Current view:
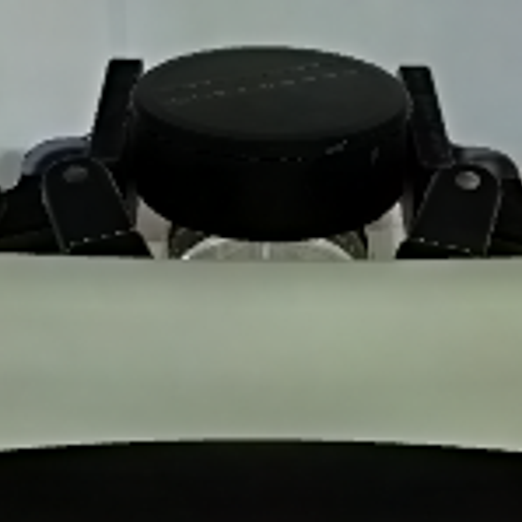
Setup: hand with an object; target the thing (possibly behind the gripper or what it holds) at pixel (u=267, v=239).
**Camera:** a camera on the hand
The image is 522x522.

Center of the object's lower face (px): (269, 177)
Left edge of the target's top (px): (160, 237)
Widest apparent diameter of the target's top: 214 px
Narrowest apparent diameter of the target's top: 131 px
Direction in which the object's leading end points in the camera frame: [-0.05, 0.95, 0.32]
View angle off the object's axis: 64°
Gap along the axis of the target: 27 mm
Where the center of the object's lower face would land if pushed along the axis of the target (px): (267, 278)
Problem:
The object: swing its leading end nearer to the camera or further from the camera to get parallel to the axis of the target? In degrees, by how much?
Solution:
Further, 9°
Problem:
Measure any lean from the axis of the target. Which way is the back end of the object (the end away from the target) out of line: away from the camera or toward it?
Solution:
Away from the camera
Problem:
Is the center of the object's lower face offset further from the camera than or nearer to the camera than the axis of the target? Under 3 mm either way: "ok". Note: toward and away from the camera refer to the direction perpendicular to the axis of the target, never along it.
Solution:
Nearer
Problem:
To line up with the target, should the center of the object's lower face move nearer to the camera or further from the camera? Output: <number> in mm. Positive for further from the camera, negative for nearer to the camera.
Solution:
+14
